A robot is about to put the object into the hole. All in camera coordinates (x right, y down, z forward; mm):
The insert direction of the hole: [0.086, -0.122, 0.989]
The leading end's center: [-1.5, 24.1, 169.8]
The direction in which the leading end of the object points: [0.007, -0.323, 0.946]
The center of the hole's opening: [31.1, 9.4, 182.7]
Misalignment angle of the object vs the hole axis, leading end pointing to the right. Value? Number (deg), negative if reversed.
-4

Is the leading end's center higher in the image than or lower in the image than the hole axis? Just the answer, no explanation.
lower

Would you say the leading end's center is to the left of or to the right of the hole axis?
left

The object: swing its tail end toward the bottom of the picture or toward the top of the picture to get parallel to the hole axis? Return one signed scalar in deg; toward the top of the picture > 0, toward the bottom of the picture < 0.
12
